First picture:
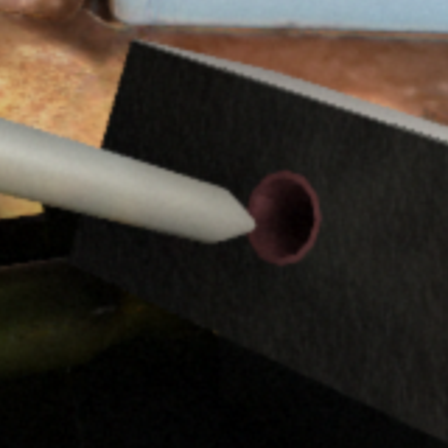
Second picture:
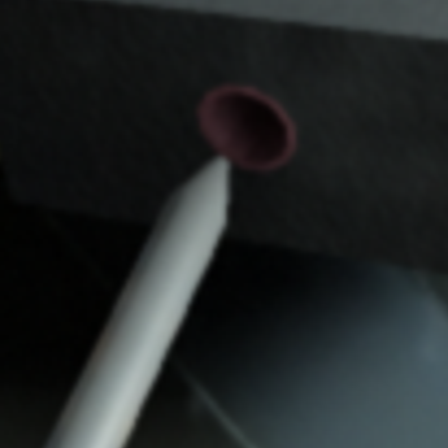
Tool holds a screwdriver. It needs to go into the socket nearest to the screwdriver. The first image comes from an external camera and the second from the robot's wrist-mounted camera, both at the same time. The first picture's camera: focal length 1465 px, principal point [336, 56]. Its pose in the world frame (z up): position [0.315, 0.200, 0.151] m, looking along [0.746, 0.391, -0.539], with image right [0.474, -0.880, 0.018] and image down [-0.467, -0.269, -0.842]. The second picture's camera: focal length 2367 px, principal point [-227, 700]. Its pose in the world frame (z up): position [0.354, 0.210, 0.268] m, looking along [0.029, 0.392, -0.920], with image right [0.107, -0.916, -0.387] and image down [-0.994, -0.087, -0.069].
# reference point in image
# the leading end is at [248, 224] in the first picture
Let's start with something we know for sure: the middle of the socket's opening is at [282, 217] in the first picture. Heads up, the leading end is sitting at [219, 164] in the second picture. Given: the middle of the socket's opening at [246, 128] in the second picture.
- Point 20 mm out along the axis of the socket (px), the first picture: [151, 204]
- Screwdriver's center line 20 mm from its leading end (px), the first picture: [149, 195]
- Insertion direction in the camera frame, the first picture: [0.57, 0.15, 0.81]
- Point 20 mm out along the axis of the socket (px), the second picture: [151, 274]
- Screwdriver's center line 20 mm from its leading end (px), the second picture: [156, 291]
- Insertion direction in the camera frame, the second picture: [0.50, -0.74, 0.44]
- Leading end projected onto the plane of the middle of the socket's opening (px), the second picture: [236, 138]
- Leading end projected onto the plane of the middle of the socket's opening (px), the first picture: [270, 226]
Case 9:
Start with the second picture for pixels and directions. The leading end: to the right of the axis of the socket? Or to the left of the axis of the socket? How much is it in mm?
Left, 0.3 mm
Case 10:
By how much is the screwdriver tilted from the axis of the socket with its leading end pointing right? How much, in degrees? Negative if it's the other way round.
-4
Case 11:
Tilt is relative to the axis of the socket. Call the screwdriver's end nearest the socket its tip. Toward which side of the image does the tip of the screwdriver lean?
Left
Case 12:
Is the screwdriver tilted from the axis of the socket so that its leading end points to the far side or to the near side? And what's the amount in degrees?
Far side, 12°
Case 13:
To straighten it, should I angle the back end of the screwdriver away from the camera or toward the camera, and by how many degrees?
Away from the camera, 12 degrees
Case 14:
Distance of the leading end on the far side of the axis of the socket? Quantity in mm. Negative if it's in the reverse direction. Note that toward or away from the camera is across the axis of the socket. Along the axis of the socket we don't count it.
1.8
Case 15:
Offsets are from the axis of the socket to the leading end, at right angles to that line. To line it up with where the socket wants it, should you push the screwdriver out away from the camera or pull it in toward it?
Pull in
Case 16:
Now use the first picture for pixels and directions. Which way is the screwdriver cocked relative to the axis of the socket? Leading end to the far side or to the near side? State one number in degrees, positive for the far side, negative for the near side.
11
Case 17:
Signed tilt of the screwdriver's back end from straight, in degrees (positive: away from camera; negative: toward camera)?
-11°
